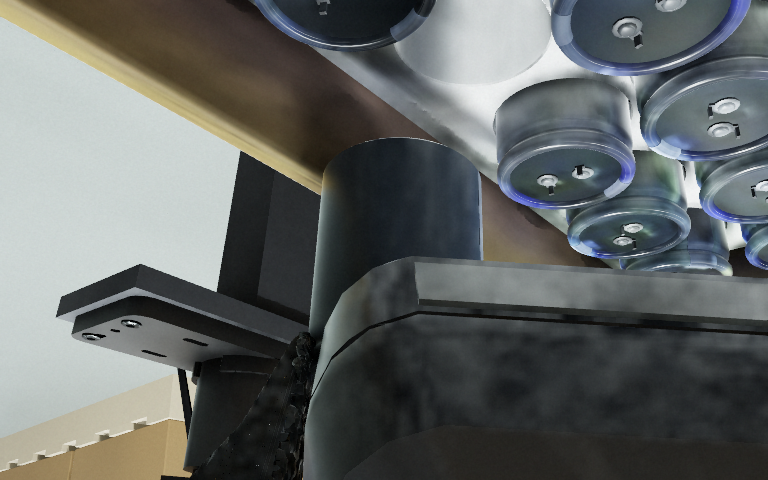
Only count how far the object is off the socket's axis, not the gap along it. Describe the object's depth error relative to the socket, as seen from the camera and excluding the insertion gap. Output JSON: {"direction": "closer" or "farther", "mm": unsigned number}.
{"direction": "farther", "mm": 9.6}
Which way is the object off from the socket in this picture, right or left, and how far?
Left, 16.4 mm
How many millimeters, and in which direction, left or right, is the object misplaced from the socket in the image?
16.4 mm, left
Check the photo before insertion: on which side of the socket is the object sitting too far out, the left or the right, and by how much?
The left, 16.4 mm
